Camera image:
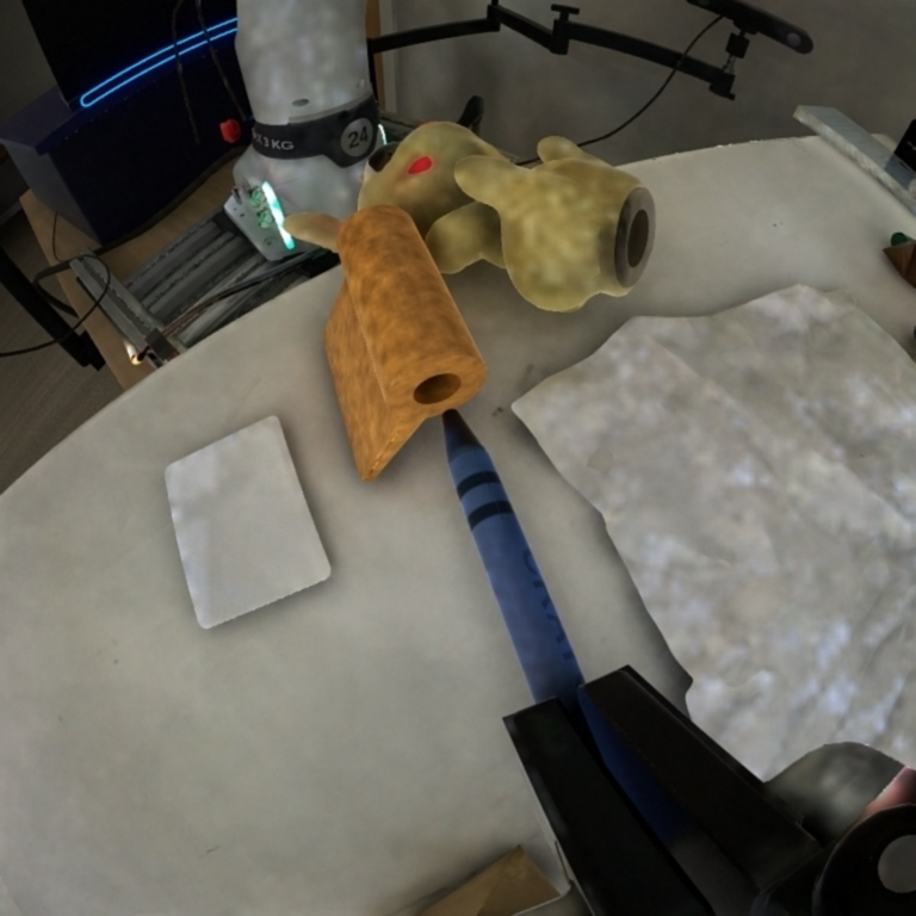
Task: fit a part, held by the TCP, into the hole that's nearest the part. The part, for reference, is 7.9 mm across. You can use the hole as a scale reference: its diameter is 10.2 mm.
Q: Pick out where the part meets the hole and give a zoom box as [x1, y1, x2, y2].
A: [340, 320, 590, 570]
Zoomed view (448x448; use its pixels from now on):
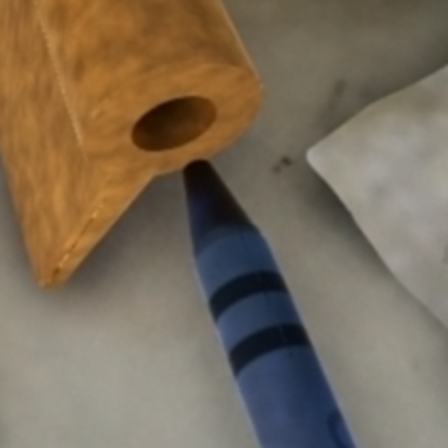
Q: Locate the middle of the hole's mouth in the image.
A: (174,124)
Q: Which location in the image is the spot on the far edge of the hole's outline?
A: (182,145)
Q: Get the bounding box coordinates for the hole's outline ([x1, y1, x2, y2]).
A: [131, 96, 217, 151]
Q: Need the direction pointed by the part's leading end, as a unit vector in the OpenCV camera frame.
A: [-0.30, -0.78, 0.55]
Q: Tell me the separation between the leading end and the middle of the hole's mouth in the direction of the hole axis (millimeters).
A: 6.3
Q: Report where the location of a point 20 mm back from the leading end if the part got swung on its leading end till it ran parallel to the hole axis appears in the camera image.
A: (262,333)
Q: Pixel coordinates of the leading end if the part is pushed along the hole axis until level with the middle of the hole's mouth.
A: (177,122)
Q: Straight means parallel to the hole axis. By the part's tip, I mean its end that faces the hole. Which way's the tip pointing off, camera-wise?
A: Away from the camera.
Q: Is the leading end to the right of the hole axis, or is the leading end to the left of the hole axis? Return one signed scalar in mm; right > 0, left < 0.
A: 0.4
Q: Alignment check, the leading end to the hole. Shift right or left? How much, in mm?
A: 0.4 mm left
